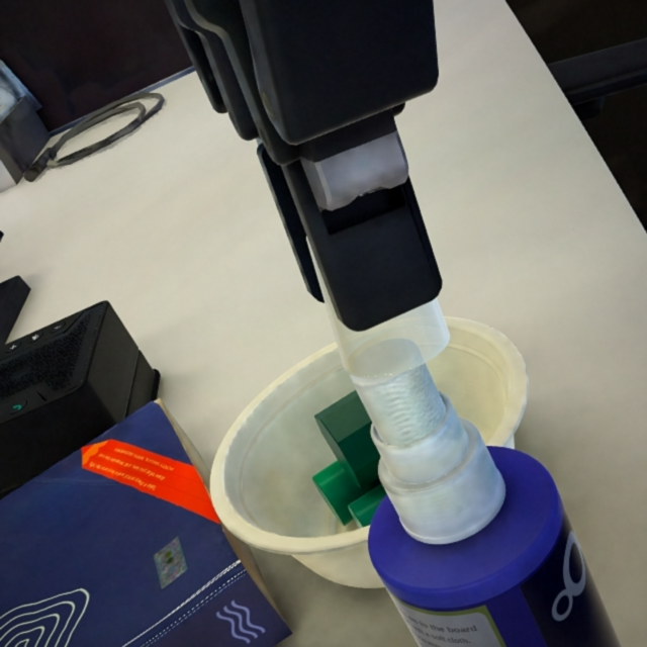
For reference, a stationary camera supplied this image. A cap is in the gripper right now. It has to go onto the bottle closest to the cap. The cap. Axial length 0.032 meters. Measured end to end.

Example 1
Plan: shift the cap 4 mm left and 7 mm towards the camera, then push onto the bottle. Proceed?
No. That move goes the wrong way. Swing the cap's rear end 7° left and 7° towards the camera, pivoting on its lower end. Move the cap 4 mm left and 7 mm away from the camera. Then slide it straight on.

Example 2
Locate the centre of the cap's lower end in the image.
[396, 350]

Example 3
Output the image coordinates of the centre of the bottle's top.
[382, 360]

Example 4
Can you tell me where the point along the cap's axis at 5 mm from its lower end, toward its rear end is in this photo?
[389, 330]

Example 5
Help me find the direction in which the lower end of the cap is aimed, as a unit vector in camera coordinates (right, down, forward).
[0.31, 0.88, 0.35]

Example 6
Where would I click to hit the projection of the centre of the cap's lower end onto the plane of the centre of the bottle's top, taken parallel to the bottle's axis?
[404, 366]

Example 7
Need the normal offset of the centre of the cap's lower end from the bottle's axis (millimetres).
8
